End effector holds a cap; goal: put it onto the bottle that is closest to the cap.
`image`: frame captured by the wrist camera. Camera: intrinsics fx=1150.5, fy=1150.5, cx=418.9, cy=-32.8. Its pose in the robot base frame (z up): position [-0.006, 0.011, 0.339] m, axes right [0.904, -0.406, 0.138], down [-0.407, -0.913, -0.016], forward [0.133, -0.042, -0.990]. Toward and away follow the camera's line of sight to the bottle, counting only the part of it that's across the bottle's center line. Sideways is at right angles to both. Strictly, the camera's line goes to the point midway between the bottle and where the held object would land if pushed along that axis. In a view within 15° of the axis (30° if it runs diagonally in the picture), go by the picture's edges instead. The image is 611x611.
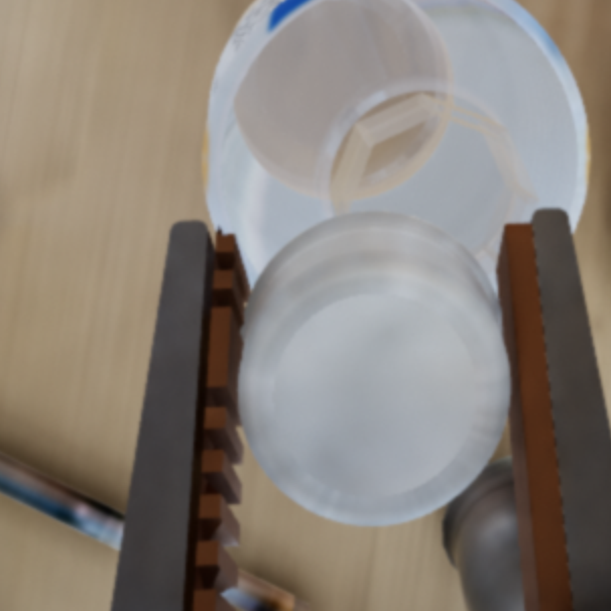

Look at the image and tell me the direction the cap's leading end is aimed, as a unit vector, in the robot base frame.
[0.08, -0.02, -1.00]
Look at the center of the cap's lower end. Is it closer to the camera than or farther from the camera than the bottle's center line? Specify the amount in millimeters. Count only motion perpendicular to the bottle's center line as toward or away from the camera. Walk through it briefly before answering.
Leading end at x=372, y=341, bottle at x=438, y=206
Gap along the axis ≈ 4.2 mm
Pushed straight on, it lands at x=369, y=330
Its miss has a component of 74.5 px farther from the camera
Scale that way ≈ 8.26 px/mm
Offset = 74.5 / 8.26 = 9.0 mm
=> 9.0 mm farther
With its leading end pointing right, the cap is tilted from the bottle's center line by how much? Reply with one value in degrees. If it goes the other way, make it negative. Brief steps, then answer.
Leading end at x=372, y=341
10 mm back along its center line: x=374, y=371
If it were straight, that would be at x=382, y=369
The difference has a component of 7.6 px left
At about 9.53 px/mm, that's 7.6 / 9.53 = 0.8 mm
Its rear end leans asin(0.8 / 10) = 5° that way, so its leading end points right
=> 5
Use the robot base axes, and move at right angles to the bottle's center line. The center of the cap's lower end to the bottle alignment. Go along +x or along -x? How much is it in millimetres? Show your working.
Move right ≈ 14.0 mm, along [1.00, 0.05, 0.00]
Move farther from the camera ≈ -9.0 mm, along [0.05, -1.00, 0.00]
x: 14.0 × 1.0 + -9.0 × 0.05 = 13.6 mm
=> 13.6 mm +x
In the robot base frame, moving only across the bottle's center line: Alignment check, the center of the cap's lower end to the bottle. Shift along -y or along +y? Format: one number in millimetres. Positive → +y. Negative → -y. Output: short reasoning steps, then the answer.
Move right ≈ 14.0 mm, along [1.00, 0.05, 0.00]
Move farther from the camera ≈ -9.0 mm, along [0.05, -1.00, 0.00]
y: 14.0 × 0.05 + -9.0 × -1.0 = 9.7 mm
=> 9.7
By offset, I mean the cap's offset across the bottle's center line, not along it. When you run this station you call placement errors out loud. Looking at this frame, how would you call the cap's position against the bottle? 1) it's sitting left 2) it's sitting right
1
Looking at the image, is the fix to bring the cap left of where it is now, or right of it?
The fix is to bring it right.
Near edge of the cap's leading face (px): x=312, y=224
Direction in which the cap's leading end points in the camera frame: [-0.06, 0.00, 1.00]
